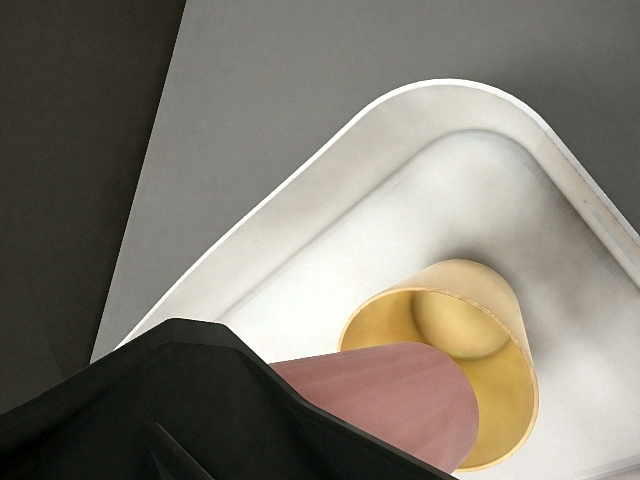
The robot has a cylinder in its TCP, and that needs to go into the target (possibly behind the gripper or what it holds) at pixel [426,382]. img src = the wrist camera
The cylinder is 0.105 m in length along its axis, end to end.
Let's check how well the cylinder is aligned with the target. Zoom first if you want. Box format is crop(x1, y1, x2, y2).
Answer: crop(310, 150, 640, 480)
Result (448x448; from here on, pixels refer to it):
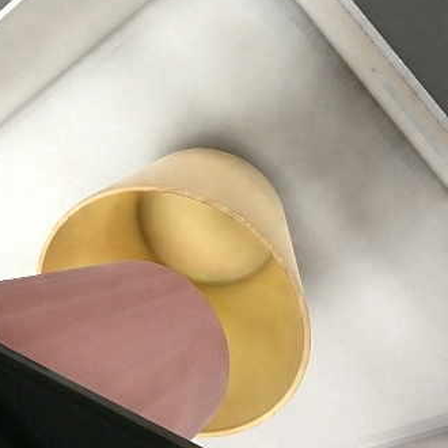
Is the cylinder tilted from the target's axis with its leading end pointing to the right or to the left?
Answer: right
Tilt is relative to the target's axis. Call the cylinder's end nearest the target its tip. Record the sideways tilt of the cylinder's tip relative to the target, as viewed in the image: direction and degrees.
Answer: Right, 14°
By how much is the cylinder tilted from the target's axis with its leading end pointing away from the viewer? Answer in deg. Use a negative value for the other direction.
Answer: 16
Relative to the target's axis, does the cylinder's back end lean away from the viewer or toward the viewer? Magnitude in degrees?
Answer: 16° toward
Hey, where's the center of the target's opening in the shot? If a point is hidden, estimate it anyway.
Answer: (158, 315)
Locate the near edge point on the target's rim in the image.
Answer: (211, 206)
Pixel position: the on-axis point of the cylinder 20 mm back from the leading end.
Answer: (108, 364)
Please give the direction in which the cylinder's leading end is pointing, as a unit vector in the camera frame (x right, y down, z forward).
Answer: [0.56, 0.13, 0.82]
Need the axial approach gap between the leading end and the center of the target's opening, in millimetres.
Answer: 17.3
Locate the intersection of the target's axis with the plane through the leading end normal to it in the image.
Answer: (142, 349)
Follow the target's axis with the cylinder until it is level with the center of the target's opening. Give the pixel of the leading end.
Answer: (157, 314)
